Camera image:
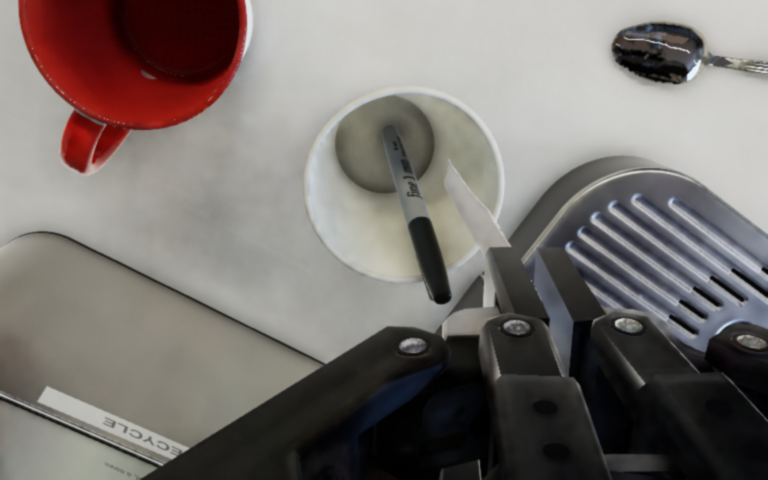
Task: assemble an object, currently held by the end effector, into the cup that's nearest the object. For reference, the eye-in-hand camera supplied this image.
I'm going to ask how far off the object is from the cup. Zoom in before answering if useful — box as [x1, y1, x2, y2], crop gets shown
[220, 0, 670, 450]
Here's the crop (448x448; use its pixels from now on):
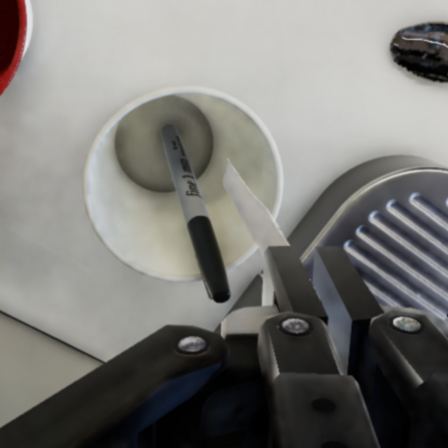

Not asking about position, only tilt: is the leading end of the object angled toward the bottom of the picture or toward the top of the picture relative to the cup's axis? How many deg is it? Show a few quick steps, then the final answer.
Leading end at (227, 175)
50 mm back along its center line: (241, 198)
If it were straight, that would be at (250, 202)
The difference has a component of 4.3 px toward the top of the picture
At about 2.61 px/mm, that's 4.3 / 2.61 = 1.6 mm
Its rear end leans asin(1.6 / 50) = 2° that way, so its leading end points toward the bottom of the picture
Answer: 2° down

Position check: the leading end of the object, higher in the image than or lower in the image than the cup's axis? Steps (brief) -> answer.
Leading end at (227, 175), cup at (184, 188)
Gap along the axis ≈ 0.9 mm
Pushed straight in, it lands at (227, 174)
Its miss has a component of 13.2 px toward the top of the picture
Scale that way ≈ 2.22 px/mm
Offset = 13.2 / 2.22 = 5.9 mm
Answer: Higher

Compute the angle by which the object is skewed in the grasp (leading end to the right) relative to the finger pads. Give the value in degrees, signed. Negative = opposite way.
-1

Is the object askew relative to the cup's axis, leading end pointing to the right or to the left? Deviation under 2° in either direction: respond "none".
Right

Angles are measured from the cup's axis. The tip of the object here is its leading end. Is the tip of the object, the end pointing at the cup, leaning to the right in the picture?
Yes
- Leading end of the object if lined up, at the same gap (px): (184, 189)
